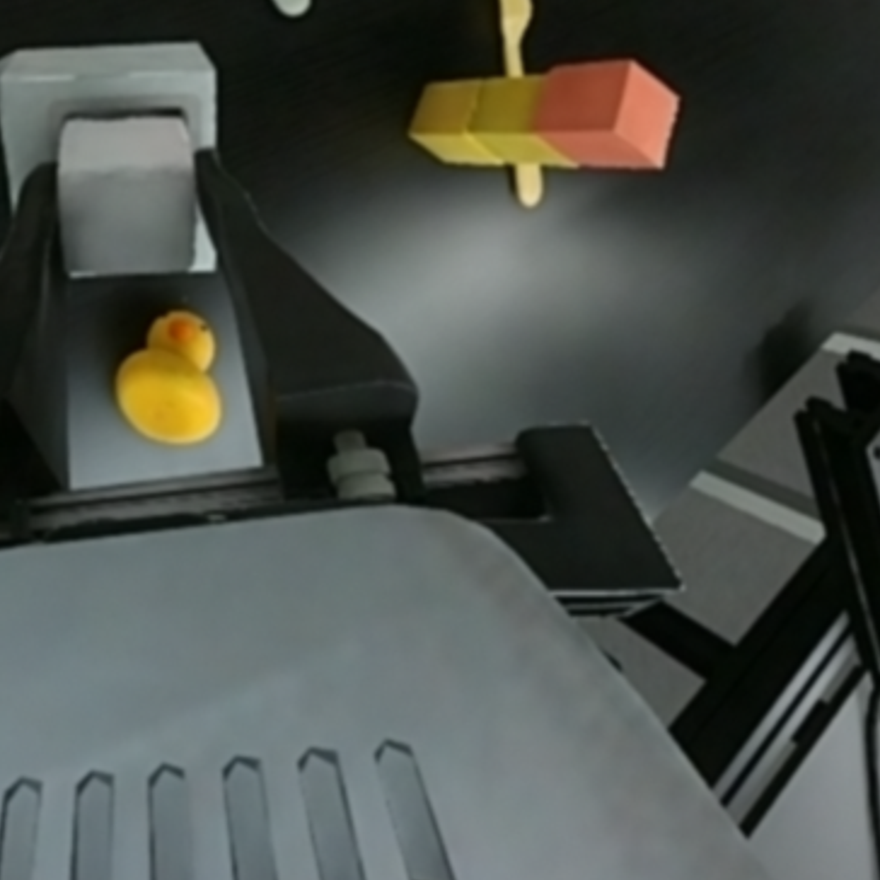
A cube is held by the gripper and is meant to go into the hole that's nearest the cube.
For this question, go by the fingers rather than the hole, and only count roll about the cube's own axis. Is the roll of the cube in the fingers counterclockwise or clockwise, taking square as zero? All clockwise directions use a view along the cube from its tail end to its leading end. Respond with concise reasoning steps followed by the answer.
Across its leading end, its midline runs from [65, 169] to [182, 166]
Square in the fingers, that would run from [65, 175] to [181, 160]
So it's rolled about 7° clockwise
Final answer: Clockwise
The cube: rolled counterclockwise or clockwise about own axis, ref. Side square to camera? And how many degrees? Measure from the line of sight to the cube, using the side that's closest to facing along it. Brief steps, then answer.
Across its leading end, its midline runs from [65, 169] to [182, 166]
Square to the camera, that would run from [65, 169] to [182, 165]
So it's rolled about 1° clockwise
Final answer: Clockwise, 1°
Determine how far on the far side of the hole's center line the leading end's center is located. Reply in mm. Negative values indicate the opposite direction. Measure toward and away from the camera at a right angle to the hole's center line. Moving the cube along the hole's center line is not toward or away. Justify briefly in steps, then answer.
Leading end at [123, 167], hole at [126, 166]
Gap along the axis ≈ 4.9 mm
Pushed straight in, it lands at [123, 160]
Its miss has a component of 5.8 px closer to the camera
Scale that way ≈ 3.12 px/mm
Offset = 5.8 / 3.12 = 1.9 mm
Final answer: -1.9
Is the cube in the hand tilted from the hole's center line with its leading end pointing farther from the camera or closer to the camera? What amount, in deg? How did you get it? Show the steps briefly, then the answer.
If it were straight, the cube would be seen about 25° from end-on
It's seen about 30° from end-on
Its tail end leans 30 - 25 = 5° farther from the camera, so its leading end points closer to the camera
Final answer: Closer, 5°
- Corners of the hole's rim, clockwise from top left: [59, 111], [187, 105], [188, 218], [68, 223]
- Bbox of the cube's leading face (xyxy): [62, 114, 183, 218]
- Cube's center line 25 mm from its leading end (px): [125, 218]
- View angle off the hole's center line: 25°
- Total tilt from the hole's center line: 5°
